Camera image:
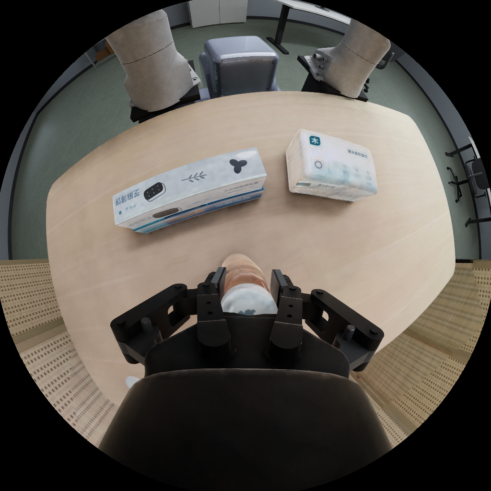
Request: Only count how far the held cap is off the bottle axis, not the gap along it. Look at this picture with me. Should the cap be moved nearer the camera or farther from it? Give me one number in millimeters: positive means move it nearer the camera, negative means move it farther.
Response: +8 mm

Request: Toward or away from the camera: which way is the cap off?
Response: Away from the camera
